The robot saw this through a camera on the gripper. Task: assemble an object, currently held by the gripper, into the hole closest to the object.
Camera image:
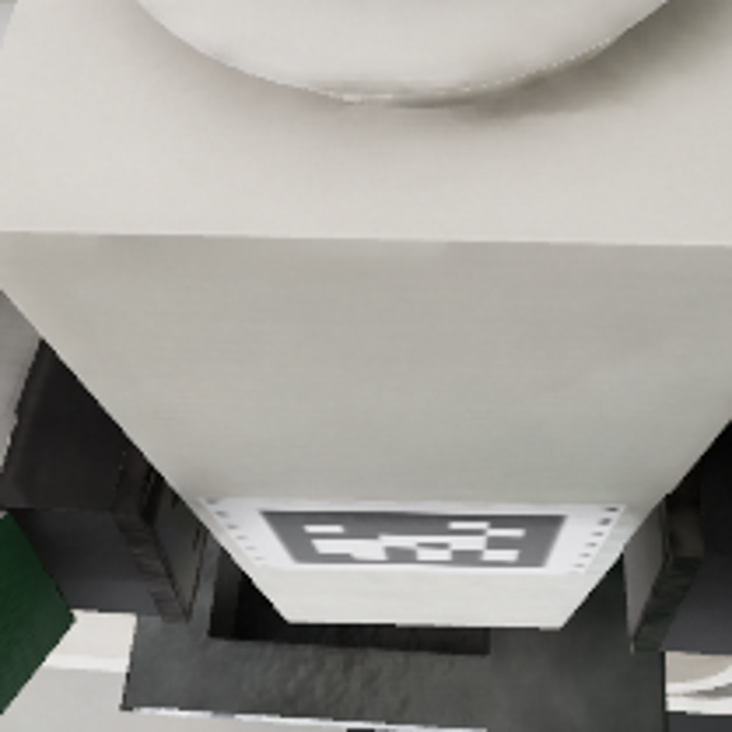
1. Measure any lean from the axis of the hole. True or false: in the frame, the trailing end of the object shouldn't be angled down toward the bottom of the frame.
False
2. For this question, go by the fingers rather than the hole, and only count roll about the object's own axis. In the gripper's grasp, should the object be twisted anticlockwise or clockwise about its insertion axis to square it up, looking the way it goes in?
Clockwise
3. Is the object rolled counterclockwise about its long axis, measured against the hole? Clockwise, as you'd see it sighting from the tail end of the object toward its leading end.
yes
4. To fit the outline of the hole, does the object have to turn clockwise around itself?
yes
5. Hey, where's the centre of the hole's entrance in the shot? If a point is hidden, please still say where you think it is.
(360, 495)
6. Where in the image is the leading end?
(427, 478)
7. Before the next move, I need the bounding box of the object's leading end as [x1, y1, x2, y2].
[285, 348, 562, 628]
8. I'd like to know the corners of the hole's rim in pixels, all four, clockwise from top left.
(248, 354), (496, 369), (489, 656), (207, 638)
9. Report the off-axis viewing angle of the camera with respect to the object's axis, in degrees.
13 degrees
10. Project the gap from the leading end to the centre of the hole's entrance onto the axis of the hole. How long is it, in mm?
Unclear from nearly end-on: probably 6 to 21 mm. A look from the side would settle it.
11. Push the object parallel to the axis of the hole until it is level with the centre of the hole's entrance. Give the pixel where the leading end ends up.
(427, 492)
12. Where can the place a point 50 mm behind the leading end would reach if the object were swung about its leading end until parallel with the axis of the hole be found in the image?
(427, 364)
